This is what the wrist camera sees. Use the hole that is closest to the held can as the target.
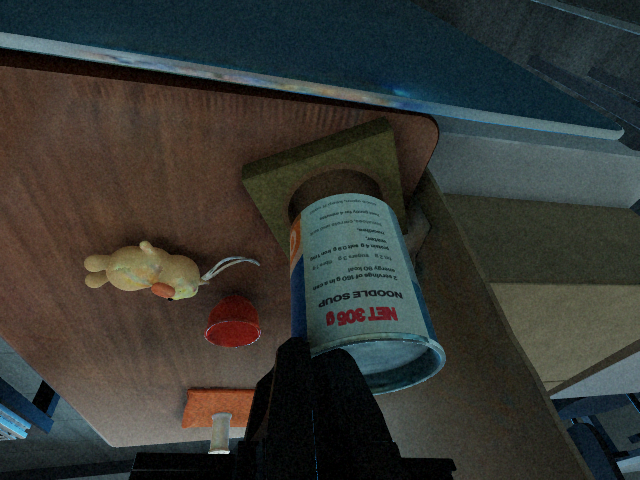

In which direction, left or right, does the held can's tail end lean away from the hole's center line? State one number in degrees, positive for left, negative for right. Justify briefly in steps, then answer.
Leading end at (343, 234)
50 mm back along its center line: (356, 311)
If it were straight, that would be at (362, 309)
The difference has a component of 6.1 px left
At about 2.13 px/mm, that's 6.1 / 2.13 = 2.9 mm
Its tail end leans asin(2.9 / 50) = 3° that way, so its leading end points right
Answer: 3
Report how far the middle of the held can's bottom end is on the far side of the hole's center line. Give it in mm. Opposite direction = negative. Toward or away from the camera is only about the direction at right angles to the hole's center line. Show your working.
Leading end at (343, 234), hole at (336, 210)
Gap along the axis ≈ 28.6 mm
Pushed straight in, it lands at (336, 203)
Its miss has a component of 6.7 px closer to the camera
Scale that way ≈ 1.18 px/mm
Offset = 6.7 / 1.18 = 5.7 mm
Answer: -5.7
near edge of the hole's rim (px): (326, 171)
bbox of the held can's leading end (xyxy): [289, 192, 397, 267]
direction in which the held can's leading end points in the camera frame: [-0.07, -0.74, 0.67]
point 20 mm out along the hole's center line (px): (341, 231)
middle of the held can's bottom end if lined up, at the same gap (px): (343, 241)
